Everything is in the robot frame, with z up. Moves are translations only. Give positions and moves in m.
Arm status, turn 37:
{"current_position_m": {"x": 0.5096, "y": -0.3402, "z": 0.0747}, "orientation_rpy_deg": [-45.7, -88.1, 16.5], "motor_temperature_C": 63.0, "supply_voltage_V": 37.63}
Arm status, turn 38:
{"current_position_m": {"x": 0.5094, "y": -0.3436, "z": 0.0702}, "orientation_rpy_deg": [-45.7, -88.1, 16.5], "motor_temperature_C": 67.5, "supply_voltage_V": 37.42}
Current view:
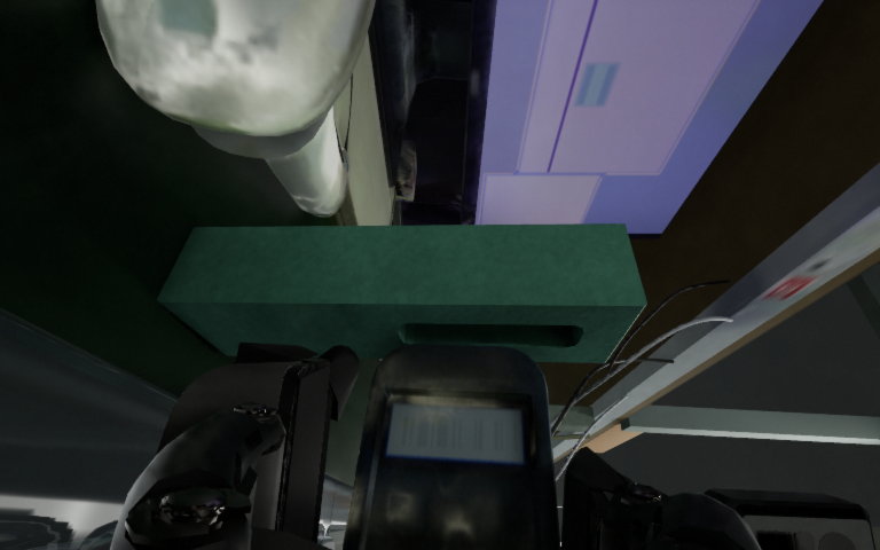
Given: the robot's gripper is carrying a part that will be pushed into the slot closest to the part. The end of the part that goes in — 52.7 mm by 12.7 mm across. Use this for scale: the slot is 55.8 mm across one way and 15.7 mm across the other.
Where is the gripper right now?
{"x": 0.5094, "y": -0.3436, "z": 0.0702}

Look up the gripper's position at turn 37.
{"x": 0.5096, "y": -0.3402, "z": 0.0747}
